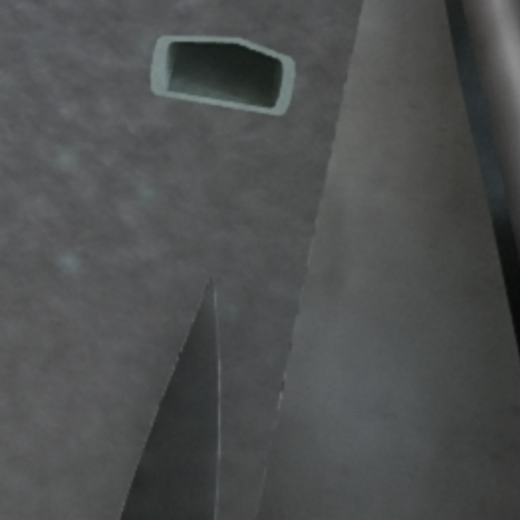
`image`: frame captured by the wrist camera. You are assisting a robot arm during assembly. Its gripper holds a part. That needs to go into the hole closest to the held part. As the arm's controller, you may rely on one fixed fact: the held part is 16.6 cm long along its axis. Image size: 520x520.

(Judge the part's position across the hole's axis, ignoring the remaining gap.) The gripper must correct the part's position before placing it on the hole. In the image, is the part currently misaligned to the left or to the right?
To the right
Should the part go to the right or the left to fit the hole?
It should go to the left.
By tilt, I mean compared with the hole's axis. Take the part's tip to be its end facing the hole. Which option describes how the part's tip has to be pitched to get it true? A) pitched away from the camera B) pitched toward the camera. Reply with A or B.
A
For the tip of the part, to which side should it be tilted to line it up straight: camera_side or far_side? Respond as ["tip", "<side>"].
["tip", "far_side"]
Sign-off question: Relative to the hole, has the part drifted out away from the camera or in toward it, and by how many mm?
Out away from the camera, 6 mm
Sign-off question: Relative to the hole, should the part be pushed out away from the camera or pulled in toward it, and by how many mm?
In toward the camera, 6 mm
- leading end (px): x=212, y=280
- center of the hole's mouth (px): x=223, y=70
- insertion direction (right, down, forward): [0.09, -0.55, 0.83]
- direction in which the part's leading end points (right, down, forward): [0.09, -0.57, 0.82]
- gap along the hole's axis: 21 mm
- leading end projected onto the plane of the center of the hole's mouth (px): x=234, y=145
